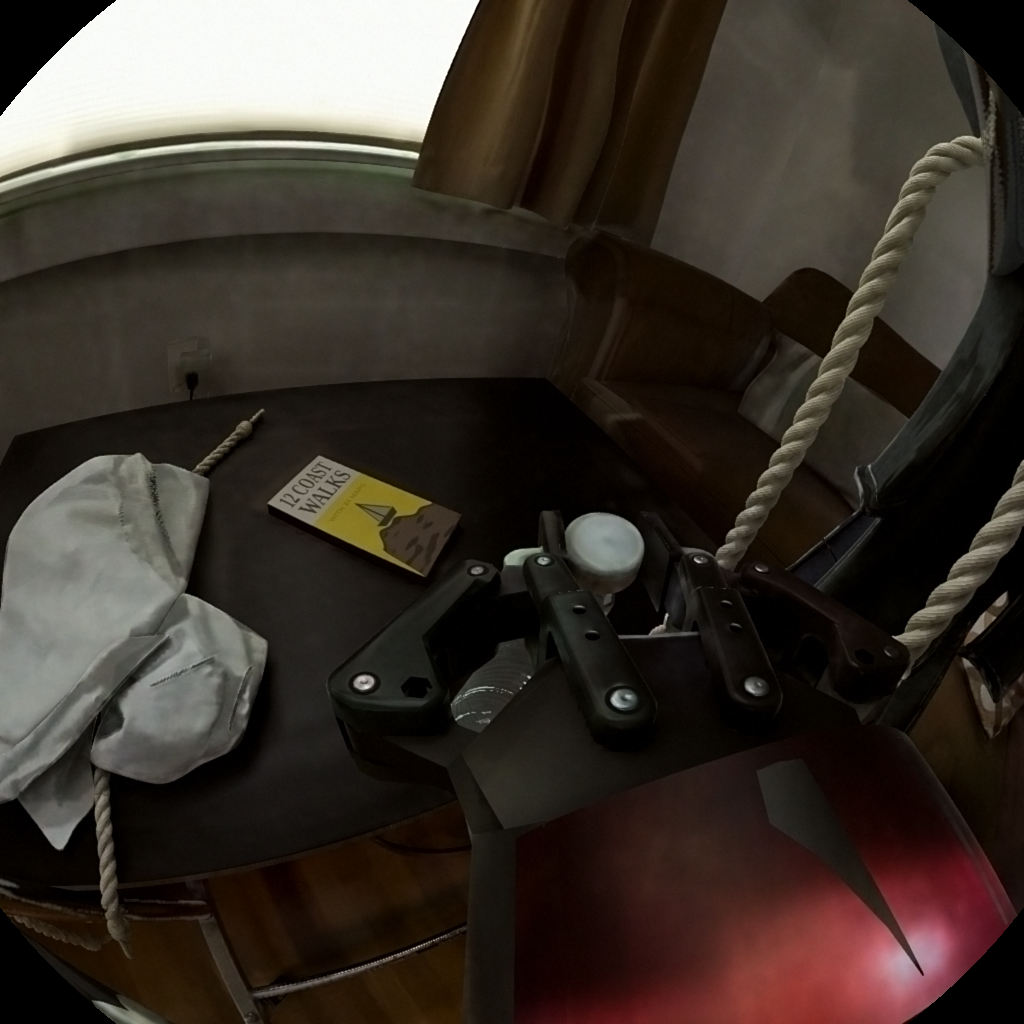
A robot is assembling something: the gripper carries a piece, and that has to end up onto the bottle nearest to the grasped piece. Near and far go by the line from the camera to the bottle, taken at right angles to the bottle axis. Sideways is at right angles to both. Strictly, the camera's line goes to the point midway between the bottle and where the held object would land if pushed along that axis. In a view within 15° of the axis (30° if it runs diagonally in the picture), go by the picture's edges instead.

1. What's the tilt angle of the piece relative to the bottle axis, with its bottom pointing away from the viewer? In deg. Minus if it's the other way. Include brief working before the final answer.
Bottom at [599, 561]
10 mm back along its center line: [603, 544]
If it were straight, that would be at [610, 543]
The difference has a component of 3.7 px toward the viewer
At about 1.75 px/mm, that's 3.7 / 1.75 = 2.1 mm
Its upper end leans asin(2.1 / 10) = 12° that way, so its bottom points away from the viewer
Answer: +12

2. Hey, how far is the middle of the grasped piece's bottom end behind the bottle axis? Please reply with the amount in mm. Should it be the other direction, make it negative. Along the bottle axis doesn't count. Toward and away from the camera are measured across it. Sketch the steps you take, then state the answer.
Bottom at [599, 561], bottle at [587, 585]
Gap along the axis ≈ 9.0 mm
Pushed straight on, it lands at [590, 576]
Its miss has a component of 8.9 px away from the viewer
Scale that way ≈ 1.82 px/mm
Offset = 8.9 / 1.82 = 4.9 mm
Answer: +4.9

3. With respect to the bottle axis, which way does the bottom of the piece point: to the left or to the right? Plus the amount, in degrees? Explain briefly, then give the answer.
Bottom at [599, 561]
10 mm back along its center line: [603, 544]
If it were straight, that would be at [610, 543]
The difference has a component of 5.3 px to the left
At about 2.8 px/mm, that's 5.3 / 2.8 = 1.9 mm
Its upper end leans asin(1.9 / 10) = 11° that way, so its bottom points to the right
Answer: Right, 11°

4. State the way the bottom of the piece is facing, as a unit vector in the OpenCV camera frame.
[0.01, 0.69, 0.73]

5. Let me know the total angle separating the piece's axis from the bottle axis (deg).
16°
